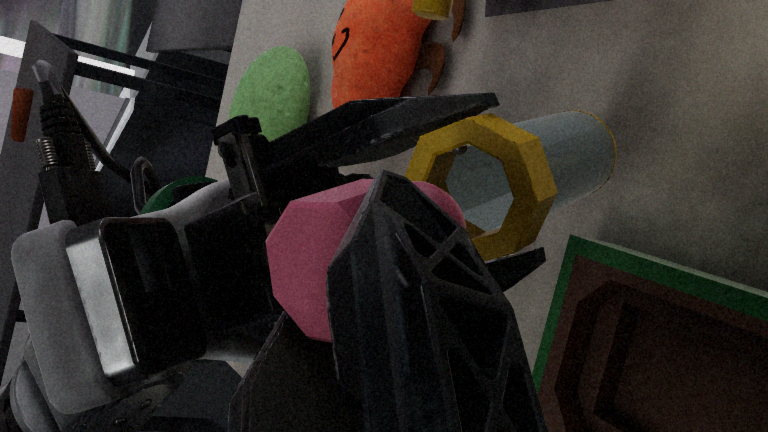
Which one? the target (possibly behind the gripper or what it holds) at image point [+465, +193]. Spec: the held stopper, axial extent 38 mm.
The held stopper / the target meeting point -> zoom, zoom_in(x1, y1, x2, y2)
zoom_in(270, 50, 640, 420)
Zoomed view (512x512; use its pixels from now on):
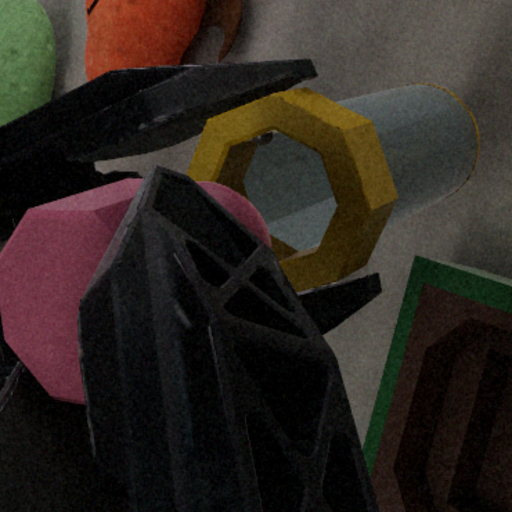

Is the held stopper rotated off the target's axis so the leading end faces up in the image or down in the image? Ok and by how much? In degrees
0.6° up

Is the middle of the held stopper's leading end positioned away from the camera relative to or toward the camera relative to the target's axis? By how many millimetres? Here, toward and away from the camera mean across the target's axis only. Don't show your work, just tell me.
2 mm toward

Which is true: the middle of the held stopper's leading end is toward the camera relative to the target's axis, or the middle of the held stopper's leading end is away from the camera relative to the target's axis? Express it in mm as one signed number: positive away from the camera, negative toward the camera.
-2

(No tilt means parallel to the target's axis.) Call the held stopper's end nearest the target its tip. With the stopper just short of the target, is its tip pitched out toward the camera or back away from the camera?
Out toward the camera

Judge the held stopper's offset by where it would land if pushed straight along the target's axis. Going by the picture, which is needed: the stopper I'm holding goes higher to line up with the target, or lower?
higher

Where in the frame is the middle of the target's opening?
(271, 199)

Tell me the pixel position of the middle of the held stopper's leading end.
(222, 244)

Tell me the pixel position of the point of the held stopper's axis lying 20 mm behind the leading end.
(147, 276)

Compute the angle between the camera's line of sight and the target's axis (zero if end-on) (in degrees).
27.7

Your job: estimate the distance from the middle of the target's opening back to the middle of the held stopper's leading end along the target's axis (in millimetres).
25

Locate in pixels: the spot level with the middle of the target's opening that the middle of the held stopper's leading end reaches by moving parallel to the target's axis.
(289, 216)

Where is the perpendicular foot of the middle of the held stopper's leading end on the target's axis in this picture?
(201, 224)
